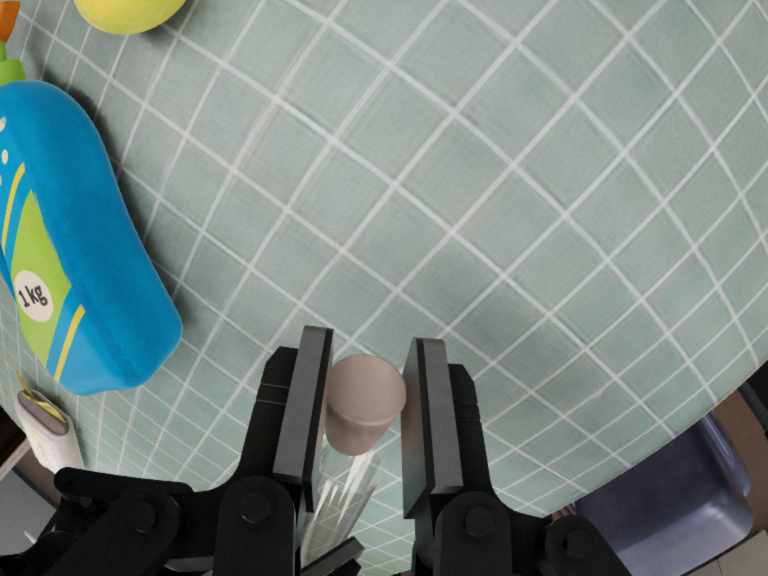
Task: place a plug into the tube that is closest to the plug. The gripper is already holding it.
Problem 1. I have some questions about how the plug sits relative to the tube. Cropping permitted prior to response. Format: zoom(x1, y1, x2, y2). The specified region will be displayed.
zoom(230, 330, 420, 520)
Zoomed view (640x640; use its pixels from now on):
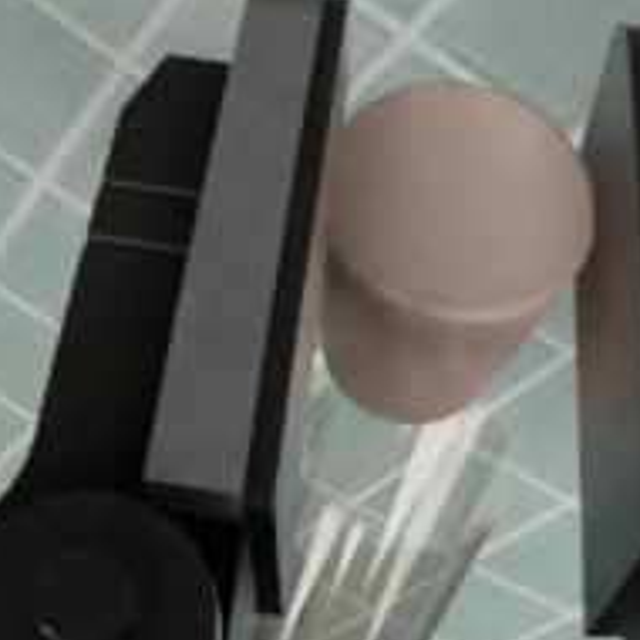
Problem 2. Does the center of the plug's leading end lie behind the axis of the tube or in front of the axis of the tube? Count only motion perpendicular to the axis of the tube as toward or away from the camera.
Behind
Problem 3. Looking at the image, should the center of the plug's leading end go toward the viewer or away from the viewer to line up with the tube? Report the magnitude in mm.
Toward, 7.2 mm
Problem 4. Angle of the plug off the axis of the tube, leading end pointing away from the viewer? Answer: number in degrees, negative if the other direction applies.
14
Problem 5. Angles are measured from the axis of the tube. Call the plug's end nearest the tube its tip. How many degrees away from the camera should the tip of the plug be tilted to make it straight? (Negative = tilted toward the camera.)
-14°
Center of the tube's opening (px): (409, 449)
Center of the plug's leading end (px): (408, 345)
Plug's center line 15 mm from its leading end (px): (434, 270)
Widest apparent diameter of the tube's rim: 196 px
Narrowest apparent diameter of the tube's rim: 155 px
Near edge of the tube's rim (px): (379, 526)
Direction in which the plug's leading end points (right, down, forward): [-0.20, 0.69, 0.69]
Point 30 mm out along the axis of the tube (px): (500, 225)
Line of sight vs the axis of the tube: 35°
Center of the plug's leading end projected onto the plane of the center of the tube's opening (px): (397, 375)
